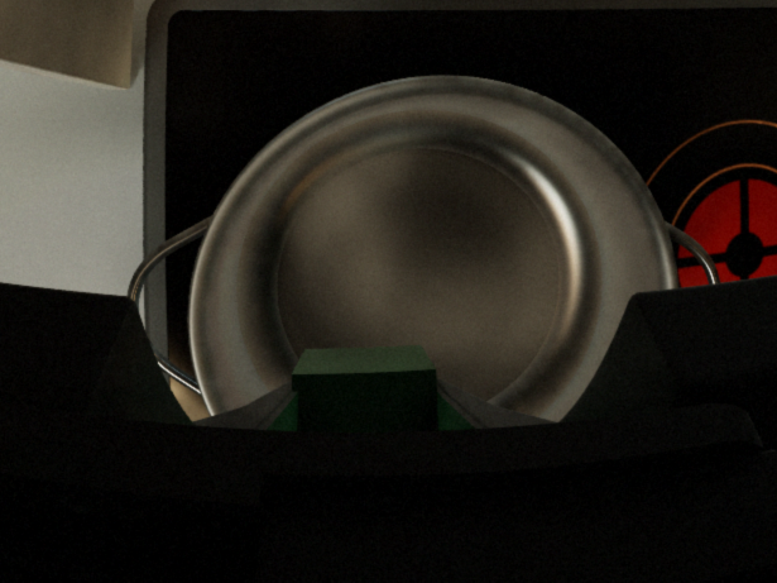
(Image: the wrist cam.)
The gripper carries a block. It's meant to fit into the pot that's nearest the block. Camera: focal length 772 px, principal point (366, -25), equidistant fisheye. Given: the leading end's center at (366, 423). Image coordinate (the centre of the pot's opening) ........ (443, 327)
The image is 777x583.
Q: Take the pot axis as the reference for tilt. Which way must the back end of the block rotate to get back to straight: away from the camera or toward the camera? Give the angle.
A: Away from the camera, 8°
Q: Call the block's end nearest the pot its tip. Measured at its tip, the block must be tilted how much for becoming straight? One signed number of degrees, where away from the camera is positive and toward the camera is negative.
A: -8°
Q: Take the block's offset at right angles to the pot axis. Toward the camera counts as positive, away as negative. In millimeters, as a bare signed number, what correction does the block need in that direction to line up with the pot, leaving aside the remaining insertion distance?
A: 15.8
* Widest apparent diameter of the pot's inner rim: 473 px
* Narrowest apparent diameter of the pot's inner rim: 443 px
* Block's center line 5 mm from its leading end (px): (366, 428)
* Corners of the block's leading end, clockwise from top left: (305, 348), (420, 344), (426, 494), (311, 498)
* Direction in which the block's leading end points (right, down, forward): [-0.01, 0.34, 0.94]
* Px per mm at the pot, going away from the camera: 3.9
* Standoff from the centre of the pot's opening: 7.9 mm
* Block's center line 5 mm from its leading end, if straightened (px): (366, 431)
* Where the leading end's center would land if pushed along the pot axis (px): (364, 413)
